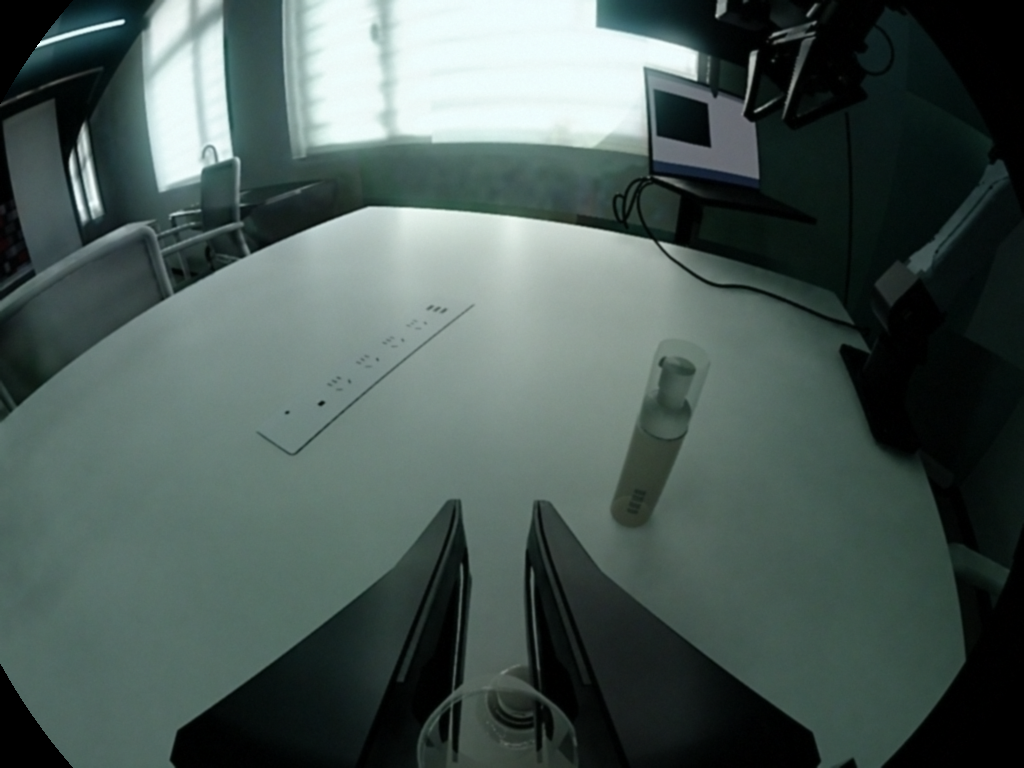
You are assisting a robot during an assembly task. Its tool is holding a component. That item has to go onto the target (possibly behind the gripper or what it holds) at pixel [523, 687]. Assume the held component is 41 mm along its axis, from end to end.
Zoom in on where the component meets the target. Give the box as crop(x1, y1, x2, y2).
crop(410, 548, 630, 768)
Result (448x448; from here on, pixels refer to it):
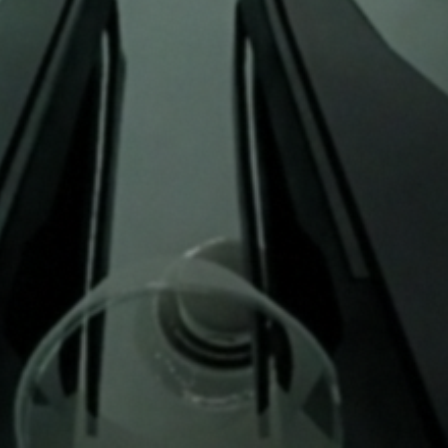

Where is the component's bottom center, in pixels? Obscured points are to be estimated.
(174, 349)

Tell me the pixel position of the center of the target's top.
(231, 284)

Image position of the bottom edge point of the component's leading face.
(172, 439)

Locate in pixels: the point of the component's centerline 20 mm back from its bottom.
(176, 378)

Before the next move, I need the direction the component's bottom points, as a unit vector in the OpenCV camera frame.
[-0.05, 0.63, 0.78]

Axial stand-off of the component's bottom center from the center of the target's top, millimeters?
Unclear from nearly end-on: roughly 4 to 16 mm. A side view would settle it.

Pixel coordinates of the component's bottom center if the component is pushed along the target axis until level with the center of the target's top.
(175, 353)

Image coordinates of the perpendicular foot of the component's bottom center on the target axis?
(233, 275)

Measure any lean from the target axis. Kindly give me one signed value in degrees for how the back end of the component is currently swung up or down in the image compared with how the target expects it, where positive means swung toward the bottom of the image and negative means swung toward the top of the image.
+13.7°

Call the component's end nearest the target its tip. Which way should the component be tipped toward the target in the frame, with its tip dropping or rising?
dropping

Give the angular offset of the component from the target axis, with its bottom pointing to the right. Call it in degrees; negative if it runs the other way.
-2.3

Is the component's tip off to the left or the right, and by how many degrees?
The left, 2.3°

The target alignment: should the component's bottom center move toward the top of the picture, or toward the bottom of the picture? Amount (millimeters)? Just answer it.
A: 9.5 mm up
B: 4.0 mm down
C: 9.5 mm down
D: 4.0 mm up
A

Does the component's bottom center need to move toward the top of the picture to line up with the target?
yes
